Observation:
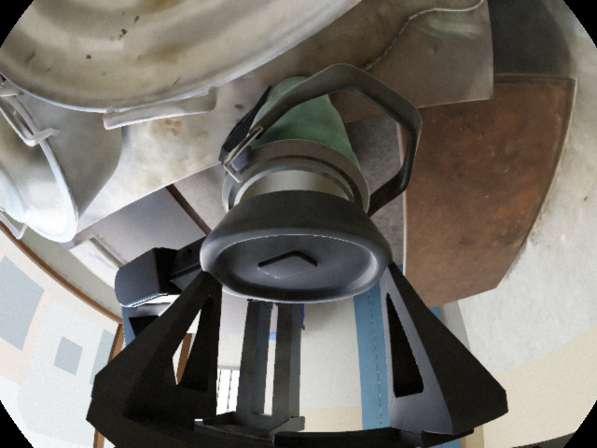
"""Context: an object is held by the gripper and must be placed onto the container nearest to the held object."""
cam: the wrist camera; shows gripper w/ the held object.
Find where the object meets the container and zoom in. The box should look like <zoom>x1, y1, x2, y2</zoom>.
<zoom>190, 140, 400, 350</zoom>
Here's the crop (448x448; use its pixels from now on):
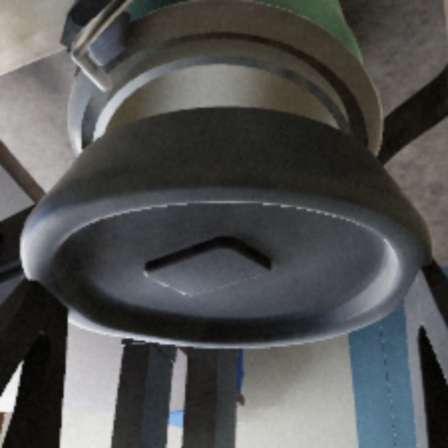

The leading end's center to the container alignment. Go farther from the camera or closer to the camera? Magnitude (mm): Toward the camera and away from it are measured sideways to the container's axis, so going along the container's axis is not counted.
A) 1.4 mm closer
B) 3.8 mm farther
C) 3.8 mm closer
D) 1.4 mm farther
B

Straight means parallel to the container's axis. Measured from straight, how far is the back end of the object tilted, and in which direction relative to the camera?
8.6°, away from the camera

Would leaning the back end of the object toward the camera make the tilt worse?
No

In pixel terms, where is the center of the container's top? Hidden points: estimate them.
[222, 167]

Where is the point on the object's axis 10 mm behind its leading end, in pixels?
[219, 255]

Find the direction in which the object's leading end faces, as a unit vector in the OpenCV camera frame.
[0.01, -0.82, 0.57]

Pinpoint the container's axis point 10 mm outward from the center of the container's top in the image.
[221, 196]

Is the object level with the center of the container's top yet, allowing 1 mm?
no

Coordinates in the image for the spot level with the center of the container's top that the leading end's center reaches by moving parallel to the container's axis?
[223, 157]

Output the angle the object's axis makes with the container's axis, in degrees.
8.7
